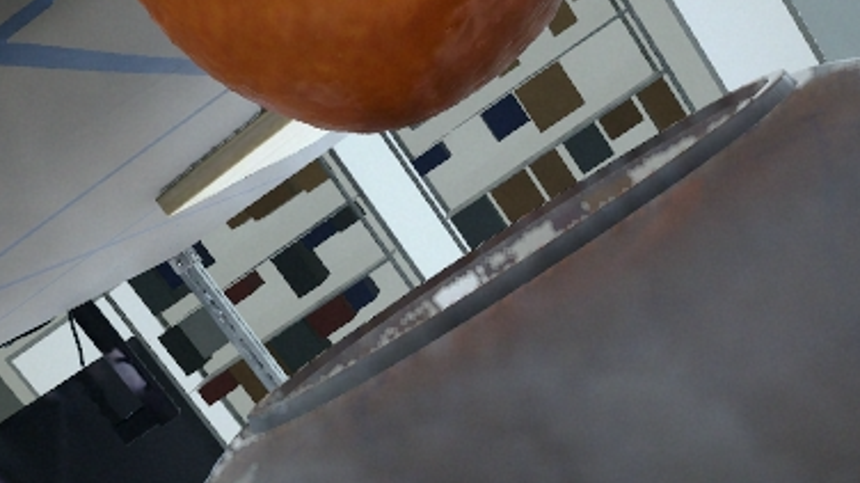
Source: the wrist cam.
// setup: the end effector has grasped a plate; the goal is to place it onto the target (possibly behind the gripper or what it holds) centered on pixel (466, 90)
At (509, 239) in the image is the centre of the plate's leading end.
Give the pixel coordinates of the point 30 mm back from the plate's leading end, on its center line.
(602, 385)

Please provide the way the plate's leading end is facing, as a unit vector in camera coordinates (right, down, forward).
[-0.54, -0.84, -0.09]

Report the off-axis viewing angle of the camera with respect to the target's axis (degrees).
88.8°

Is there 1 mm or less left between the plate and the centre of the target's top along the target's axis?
no

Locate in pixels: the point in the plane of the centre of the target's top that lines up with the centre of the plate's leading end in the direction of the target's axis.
(426, 118)

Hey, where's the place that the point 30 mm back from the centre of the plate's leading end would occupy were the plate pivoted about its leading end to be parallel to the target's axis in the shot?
(604, 378)

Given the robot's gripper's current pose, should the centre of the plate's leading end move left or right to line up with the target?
right

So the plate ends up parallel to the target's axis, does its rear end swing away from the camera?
yes

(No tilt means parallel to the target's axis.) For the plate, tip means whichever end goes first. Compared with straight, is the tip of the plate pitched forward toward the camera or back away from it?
The tip is pitched back away from the camera.

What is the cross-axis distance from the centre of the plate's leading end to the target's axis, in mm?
8.2 mm
